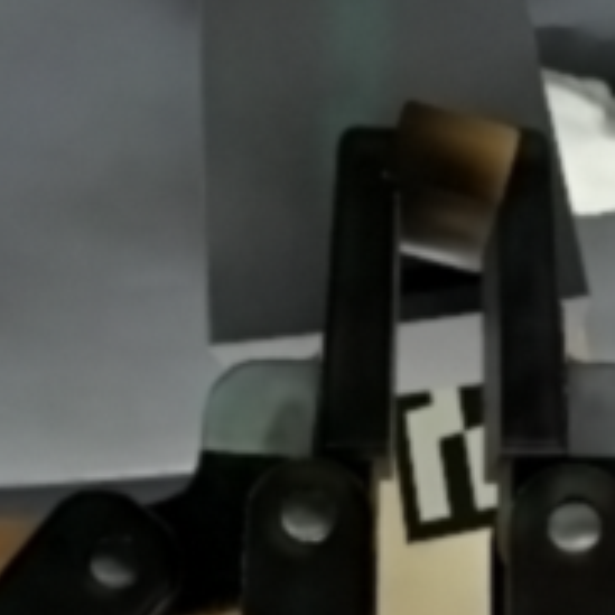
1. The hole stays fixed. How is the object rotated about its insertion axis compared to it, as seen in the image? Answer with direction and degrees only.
clockwise 23 degrees
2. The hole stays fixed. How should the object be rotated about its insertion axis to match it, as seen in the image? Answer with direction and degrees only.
counterclockwise 23 degrees
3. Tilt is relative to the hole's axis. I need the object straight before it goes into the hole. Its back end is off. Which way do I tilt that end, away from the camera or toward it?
Away from the camera.
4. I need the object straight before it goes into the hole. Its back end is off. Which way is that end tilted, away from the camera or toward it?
Toward the camera.
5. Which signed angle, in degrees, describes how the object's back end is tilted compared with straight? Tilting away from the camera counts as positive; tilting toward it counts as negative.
-7°
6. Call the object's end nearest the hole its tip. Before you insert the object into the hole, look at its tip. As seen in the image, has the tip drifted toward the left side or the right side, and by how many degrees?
The left side, 3 degrees
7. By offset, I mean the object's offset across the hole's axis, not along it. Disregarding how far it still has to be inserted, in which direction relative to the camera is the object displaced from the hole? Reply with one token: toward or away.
away
